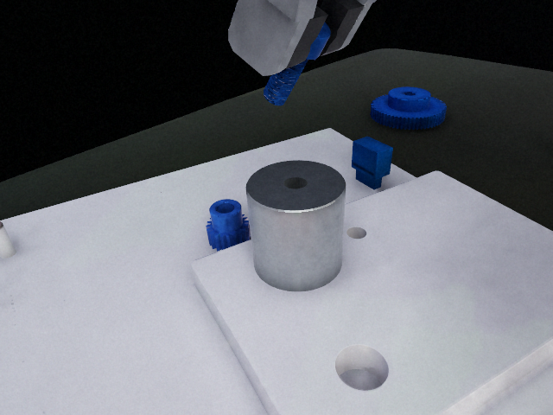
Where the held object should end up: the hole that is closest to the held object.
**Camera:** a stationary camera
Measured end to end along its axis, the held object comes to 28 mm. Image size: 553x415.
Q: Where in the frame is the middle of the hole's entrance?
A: [295, 183]
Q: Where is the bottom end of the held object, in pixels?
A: [273, 97]
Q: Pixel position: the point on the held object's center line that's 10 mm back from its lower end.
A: [285, 73]
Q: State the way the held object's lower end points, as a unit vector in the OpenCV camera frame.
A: [-0.38, 0.55, 0.74]
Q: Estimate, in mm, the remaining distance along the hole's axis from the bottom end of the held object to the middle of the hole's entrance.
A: 36 mm
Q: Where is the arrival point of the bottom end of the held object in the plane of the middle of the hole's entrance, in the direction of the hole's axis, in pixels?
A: [278, 190]
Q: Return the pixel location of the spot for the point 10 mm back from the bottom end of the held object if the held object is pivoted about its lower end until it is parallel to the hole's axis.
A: [272, 66]
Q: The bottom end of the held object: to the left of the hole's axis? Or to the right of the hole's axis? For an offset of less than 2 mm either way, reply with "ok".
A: left
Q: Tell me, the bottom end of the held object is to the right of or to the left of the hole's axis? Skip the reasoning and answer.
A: left
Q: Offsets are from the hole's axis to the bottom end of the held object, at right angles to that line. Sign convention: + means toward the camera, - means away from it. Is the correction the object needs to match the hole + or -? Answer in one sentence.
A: The correction is -.
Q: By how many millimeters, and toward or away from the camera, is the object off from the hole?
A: 5 mm toward the camera.
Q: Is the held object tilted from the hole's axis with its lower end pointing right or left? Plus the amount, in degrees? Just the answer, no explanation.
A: 25° left
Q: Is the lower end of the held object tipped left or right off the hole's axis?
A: left
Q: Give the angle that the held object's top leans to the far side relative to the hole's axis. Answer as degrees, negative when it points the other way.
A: -20
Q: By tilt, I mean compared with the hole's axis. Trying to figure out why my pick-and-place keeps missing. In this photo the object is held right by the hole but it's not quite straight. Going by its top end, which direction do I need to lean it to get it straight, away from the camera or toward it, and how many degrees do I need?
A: Away from the camera, 20°
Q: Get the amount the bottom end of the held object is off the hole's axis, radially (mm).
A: 8
